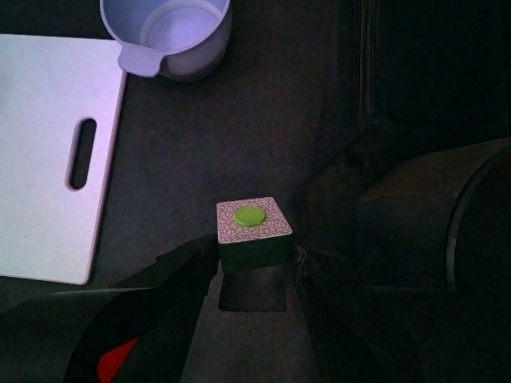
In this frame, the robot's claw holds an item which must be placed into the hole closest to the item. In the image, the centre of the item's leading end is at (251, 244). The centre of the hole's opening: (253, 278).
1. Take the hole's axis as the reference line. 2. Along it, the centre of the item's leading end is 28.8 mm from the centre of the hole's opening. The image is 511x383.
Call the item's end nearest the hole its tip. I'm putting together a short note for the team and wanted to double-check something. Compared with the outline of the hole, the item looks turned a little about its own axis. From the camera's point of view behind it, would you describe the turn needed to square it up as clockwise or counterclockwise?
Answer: Clockwise

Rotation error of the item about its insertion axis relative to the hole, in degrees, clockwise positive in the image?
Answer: -13

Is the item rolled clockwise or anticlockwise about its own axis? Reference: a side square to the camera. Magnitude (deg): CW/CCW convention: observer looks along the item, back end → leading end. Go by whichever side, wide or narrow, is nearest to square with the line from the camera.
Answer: 10° anticlockwise

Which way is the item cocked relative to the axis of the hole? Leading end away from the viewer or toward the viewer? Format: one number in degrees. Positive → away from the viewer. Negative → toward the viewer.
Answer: -1

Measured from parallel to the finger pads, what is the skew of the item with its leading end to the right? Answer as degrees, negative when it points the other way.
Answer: 0

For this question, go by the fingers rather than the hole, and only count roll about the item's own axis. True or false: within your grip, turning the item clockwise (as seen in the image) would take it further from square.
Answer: False

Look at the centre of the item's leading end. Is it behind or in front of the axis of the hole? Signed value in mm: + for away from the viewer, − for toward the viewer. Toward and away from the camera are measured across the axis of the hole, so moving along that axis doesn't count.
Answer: +3.3

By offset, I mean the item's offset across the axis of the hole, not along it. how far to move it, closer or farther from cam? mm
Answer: closer, 3.3 mm

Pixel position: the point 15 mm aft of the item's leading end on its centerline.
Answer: (250, 224)

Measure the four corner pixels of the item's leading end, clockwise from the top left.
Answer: (219, 228), (271, 221), (291, 263), (222, 276)

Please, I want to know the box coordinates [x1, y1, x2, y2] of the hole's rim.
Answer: [216, 254, 288, 312]

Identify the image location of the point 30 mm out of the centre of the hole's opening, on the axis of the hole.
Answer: (252, 246)

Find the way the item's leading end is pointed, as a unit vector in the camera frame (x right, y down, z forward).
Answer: [0.01, 0.89, 0.47]

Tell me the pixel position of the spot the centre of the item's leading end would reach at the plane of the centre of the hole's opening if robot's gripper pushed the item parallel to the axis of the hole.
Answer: (252, 274)
